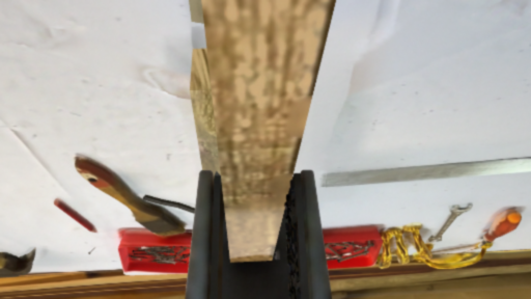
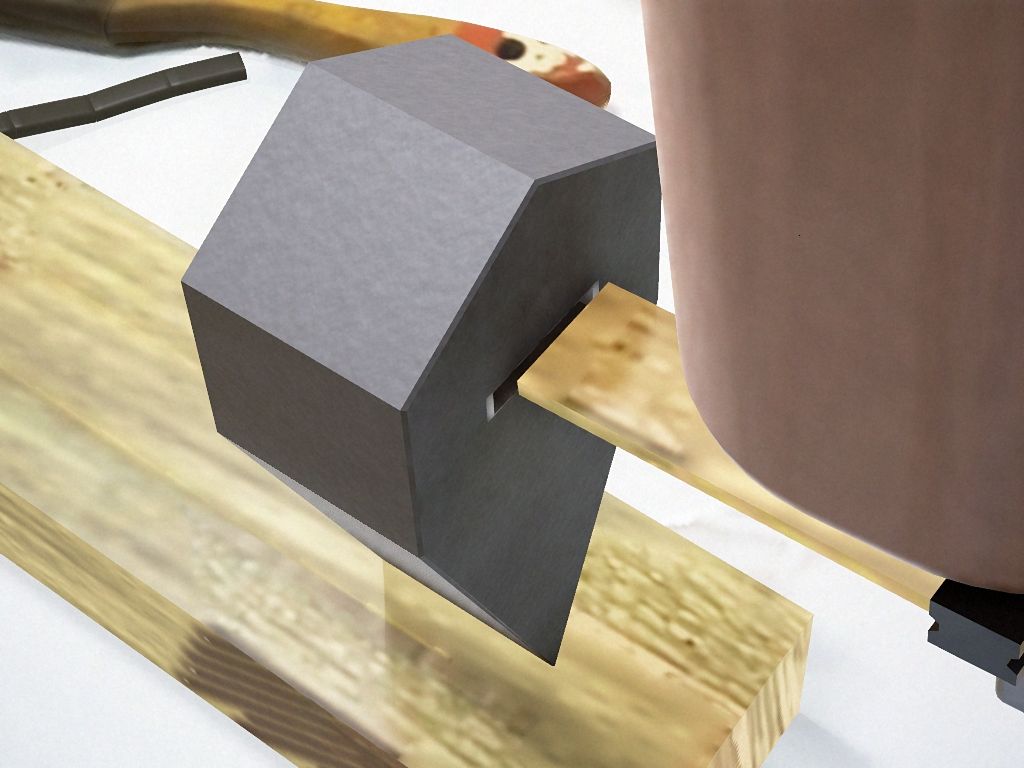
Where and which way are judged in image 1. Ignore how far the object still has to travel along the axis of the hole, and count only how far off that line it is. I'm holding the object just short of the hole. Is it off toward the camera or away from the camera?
It's off toward the camera.
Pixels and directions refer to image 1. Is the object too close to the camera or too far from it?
Too close
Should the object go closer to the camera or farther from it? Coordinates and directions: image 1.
Farther
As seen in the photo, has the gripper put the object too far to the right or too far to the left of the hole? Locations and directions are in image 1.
It has put it too far to the left.
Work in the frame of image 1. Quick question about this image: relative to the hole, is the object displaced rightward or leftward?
It's displaced leftward.
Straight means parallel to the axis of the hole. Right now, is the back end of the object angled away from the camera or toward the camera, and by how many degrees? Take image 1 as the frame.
Toward the camera, 3 degrees
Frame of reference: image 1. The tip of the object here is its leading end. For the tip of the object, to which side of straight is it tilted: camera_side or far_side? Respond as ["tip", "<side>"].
["tip", "far_side"]
